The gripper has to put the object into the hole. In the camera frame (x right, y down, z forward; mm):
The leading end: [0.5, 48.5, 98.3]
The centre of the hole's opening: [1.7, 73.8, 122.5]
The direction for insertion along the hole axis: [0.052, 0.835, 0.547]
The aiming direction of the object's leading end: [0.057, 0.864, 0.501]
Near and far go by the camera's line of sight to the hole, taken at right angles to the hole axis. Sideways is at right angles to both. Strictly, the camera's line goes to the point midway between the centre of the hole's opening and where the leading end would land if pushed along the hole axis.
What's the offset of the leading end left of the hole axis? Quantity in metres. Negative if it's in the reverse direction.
0.0000

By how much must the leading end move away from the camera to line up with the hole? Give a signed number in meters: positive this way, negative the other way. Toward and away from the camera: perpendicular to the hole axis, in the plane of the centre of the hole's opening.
0.0064

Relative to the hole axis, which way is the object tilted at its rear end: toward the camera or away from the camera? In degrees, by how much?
Away, 3 deg
